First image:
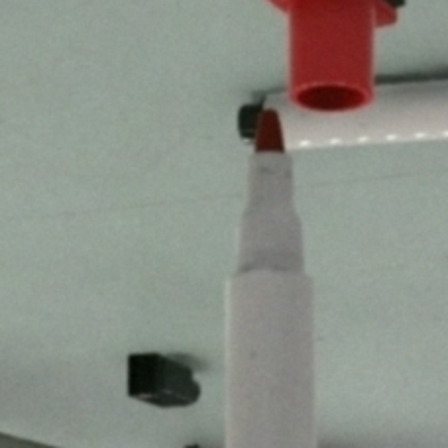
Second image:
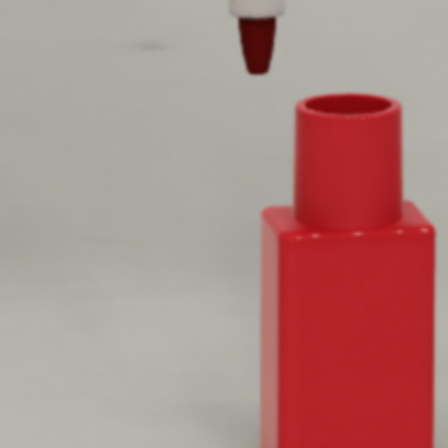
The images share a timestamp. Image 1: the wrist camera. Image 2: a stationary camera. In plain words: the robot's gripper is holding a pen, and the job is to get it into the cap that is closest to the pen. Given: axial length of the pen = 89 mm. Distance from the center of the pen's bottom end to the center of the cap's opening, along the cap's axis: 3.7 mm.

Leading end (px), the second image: (258, 73)
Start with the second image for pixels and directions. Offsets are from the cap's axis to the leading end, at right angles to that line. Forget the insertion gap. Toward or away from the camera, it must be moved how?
Away from the camera
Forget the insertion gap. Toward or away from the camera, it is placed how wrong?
Too much toward the camera
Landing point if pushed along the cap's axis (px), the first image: (269, 76)
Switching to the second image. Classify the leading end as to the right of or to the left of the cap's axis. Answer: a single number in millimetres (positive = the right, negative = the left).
-7.7
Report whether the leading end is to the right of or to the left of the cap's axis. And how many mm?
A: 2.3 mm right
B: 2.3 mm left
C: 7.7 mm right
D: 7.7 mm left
D
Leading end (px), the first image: (269, 110)
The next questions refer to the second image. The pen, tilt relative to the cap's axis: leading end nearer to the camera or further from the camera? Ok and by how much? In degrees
1° nearer
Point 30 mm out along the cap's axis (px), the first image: (330, 371)
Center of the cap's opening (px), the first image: (331, 97)
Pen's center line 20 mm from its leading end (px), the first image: (270, 298)
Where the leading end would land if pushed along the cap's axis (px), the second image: (257, 116)
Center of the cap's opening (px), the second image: (348, 104)
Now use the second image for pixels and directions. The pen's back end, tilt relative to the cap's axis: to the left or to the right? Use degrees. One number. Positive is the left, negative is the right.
1
